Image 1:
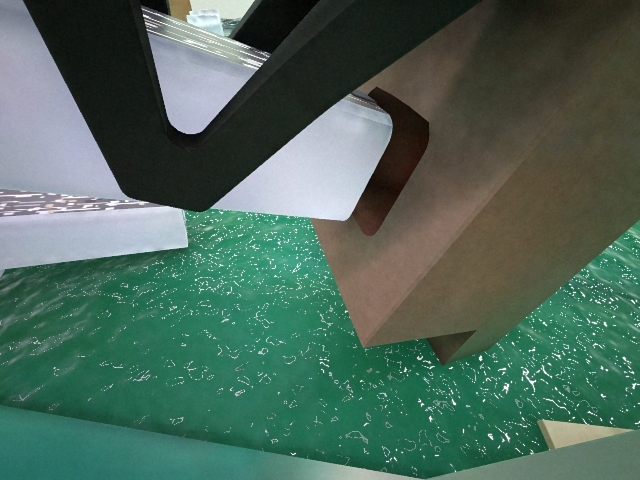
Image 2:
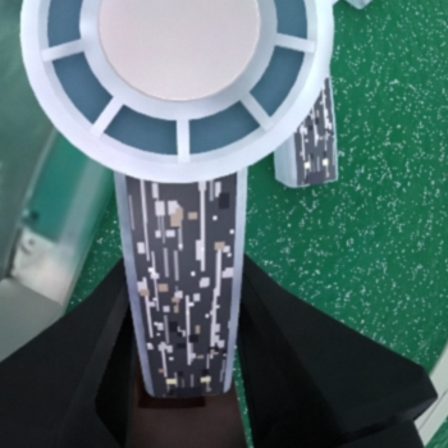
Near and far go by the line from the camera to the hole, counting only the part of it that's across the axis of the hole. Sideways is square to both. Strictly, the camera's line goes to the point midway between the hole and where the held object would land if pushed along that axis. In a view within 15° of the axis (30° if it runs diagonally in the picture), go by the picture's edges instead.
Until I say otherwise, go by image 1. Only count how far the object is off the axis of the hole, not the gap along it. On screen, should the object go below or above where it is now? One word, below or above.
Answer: below
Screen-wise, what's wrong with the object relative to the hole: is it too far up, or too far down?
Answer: It's too far up on the screen.
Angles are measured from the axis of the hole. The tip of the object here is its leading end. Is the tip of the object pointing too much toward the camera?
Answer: No
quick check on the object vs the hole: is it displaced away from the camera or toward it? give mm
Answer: away from the camera, 6.8 mm
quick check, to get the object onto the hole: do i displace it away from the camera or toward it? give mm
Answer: toward the camera, 6.8 mm
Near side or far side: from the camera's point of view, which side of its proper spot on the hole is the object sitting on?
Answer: Far side
